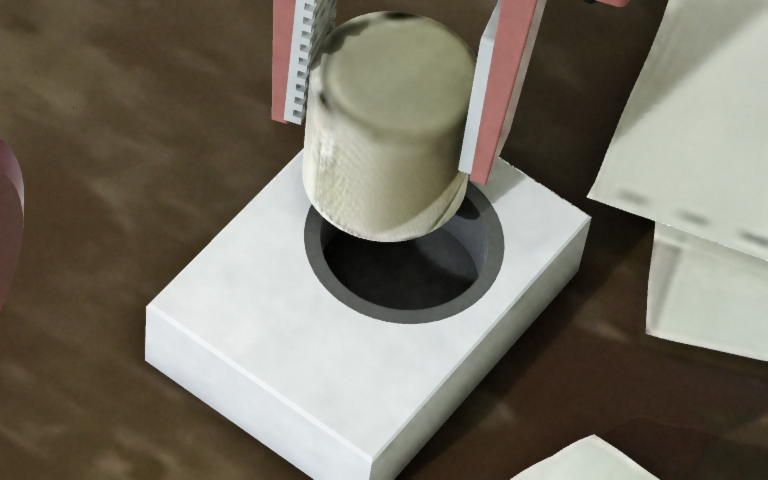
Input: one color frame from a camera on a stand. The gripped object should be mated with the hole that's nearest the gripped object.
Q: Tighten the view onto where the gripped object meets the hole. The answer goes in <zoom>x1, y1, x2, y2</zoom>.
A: <zoom>100, 0, 550, 450</zoom>
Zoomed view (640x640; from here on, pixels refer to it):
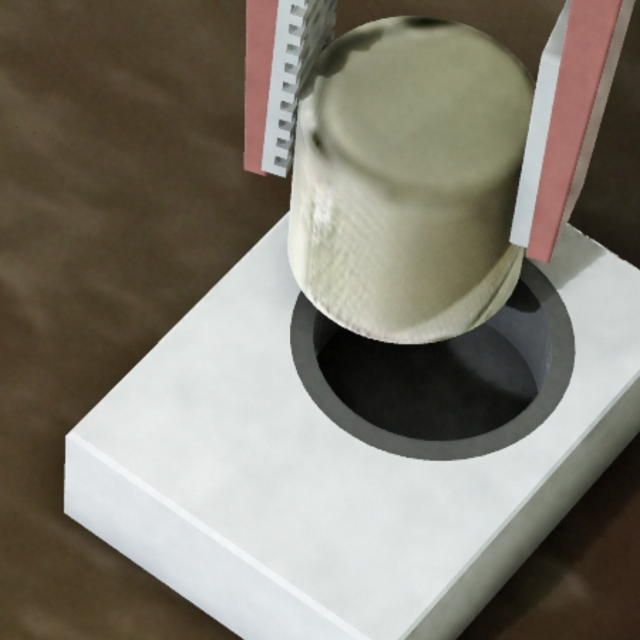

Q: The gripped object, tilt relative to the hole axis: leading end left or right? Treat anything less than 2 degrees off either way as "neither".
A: neither

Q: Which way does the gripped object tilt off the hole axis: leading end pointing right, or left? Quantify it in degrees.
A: Right, 1.0 degrees

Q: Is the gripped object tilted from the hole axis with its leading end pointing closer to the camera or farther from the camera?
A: Closer

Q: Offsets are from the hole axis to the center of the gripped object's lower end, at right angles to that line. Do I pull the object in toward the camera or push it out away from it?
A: Pull it in toward the camera, 12 mm.

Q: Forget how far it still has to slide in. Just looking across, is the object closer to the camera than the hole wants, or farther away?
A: farther away
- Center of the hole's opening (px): (433, 340)
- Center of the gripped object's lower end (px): (404, 254)
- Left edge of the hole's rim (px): (314, 322)
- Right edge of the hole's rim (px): (551, 358)
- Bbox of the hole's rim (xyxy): [313, 242, 551, 441]
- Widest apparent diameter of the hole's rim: 240 px
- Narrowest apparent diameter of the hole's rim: 196 px
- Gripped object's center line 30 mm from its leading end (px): (418, 135)
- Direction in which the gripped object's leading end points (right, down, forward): [-0.07, 0.60, 0.80]
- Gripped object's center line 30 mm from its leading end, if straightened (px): (420, 142)
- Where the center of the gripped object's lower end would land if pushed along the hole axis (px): (401, 274)
